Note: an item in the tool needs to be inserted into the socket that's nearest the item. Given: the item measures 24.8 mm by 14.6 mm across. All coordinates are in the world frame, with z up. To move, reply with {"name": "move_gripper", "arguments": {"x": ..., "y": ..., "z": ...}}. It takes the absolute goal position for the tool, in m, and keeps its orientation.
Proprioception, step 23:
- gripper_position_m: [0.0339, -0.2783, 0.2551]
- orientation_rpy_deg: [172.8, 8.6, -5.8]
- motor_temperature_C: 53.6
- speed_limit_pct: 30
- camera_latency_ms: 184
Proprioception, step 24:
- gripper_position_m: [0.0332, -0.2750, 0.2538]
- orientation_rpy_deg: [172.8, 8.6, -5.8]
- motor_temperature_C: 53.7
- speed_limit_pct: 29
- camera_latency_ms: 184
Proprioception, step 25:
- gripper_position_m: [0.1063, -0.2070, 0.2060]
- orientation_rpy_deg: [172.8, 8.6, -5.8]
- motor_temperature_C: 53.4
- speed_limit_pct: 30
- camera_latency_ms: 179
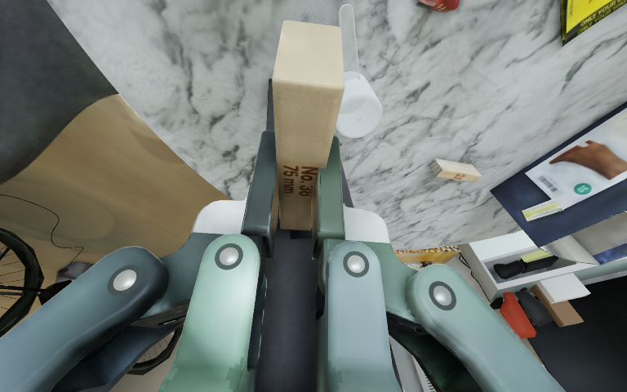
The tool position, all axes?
[0.1063, -0.2070, 0.2060]
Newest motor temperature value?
53.4 C
